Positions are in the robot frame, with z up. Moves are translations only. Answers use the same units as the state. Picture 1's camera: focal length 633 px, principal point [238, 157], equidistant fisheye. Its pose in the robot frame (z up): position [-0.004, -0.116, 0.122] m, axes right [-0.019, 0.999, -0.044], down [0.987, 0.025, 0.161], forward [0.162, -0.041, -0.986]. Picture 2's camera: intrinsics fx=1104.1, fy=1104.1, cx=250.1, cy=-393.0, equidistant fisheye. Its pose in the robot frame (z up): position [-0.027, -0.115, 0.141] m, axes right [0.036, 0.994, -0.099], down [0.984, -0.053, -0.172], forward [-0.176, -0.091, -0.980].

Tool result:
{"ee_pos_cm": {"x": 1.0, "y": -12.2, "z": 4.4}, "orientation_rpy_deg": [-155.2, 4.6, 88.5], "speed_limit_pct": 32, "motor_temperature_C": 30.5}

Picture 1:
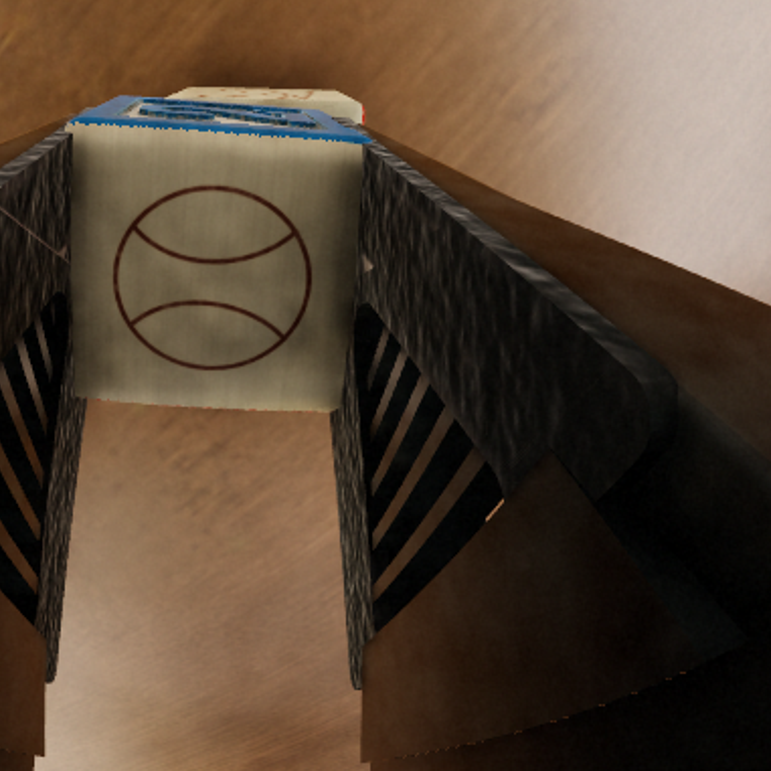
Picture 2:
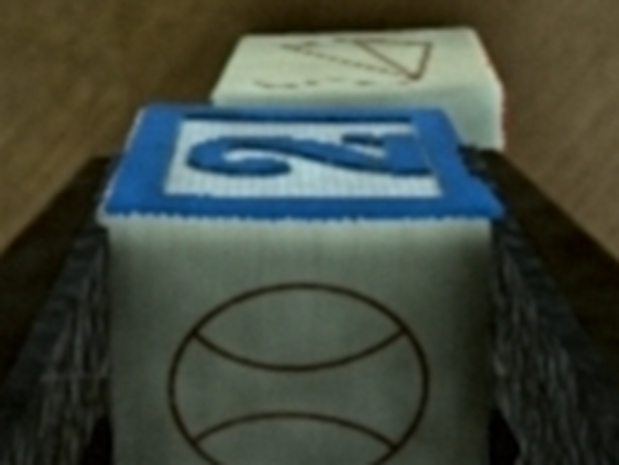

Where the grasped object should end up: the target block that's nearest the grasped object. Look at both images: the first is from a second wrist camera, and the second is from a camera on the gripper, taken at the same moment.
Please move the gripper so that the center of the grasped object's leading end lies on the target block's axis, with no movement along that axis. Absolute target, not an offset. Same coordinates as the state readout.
{"x": 1.0, "y": -11.5, "z": 4.4}
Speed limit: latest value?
32%
